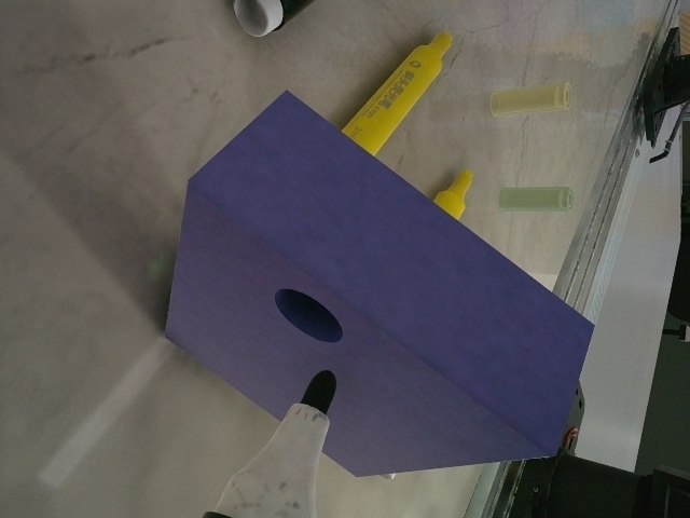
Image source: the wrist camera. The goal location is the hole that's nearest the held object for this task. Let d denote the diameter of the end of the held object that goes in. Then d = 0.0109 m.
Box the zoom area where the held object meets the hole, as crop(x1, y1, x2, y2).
crop(170, 198, 490, 518)
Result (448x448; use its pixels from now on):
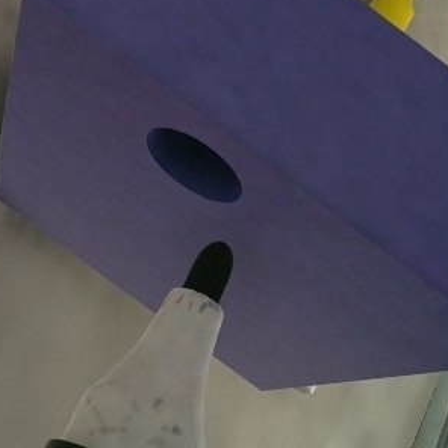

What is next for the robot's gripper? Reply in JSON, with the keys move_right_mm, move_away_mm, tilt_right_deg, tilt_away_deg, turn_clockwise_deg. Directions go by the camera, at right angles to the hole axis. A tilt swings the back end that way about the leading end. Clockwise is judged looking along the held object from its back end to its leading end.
{"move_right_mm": -8.0, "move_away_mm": -2.9, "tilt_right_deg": -7, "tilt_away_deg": 4, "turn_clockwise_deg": 0}
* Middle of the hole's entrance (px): x=193, y=166
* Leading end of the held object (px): x=223, y=243
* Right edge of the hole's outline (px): x=239, y=198
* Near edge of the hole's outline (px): x=205, y=144
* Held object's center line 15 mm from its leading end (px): x=169, y=365
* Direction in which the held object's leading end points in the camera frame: [0.36, -0.72, 0.59]
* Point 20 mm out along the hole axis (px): x=89, y=311
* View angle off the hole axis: 66°
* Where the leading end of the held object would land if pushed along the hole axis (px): x=243, y=212
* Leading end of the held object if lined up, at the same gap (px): x=171, y=196
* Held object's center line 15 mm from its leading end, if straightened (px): x=151, y=357
